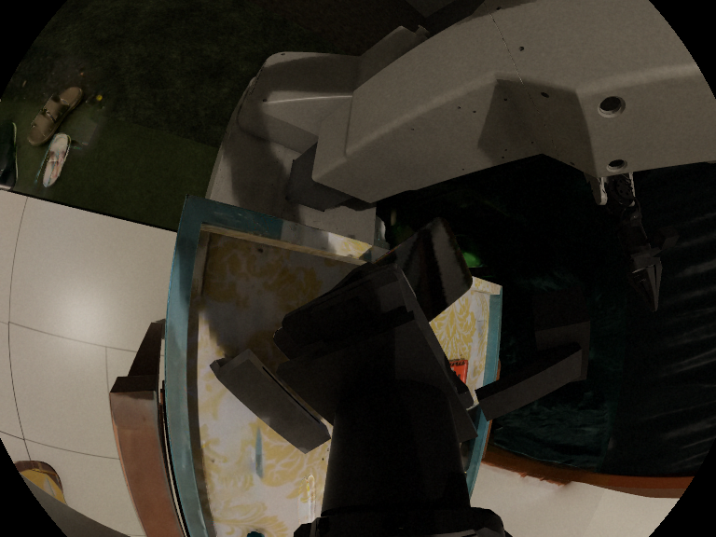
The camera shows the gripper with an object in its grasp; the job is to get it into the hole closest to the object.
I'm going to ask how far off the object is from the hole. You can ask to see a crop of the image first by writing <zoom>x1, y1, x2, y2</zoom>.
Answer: <zoom>110, 147, 500, 537</zoom>
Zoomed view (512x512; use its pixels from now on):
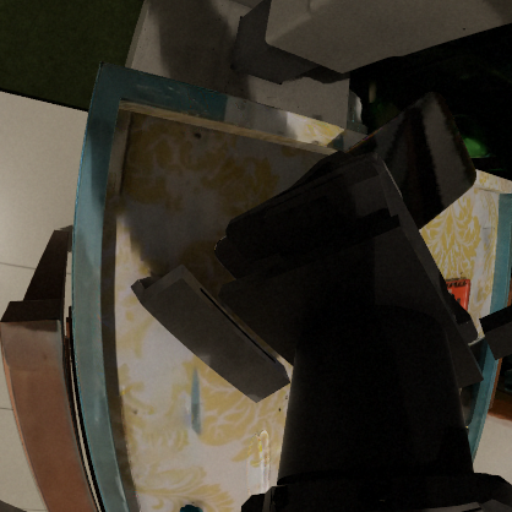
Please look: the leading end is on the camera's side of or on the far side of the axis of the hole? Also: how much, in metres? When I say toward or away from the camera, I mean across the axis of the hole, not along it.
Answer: Can't tell exactly from this view: probably between 0.002 m to the camera's side and 0.009 m to the far side. I'd look again from closer, or from another side.
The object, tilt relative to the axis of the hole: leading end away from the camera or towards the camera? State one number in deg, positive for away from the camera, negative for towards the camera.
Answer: +4.1
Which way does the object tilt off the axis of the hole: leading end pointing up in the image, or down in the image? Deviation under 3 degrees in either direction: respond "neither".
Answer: neither
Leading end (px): (246, 291)
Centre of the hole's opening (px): (240, 329)
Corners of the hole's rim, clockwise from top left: (200, 286), (275, 360), (276, 364), (200, 290)
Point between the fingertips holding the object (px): (364, 207)
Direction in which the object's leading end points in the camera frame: [-0.81, 0.57, -0.10]
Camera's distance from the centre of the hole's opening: 22.3 cm
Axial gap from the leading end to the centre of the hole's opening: 0.017 m
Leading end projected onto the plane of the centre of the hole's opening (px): (224, 305)
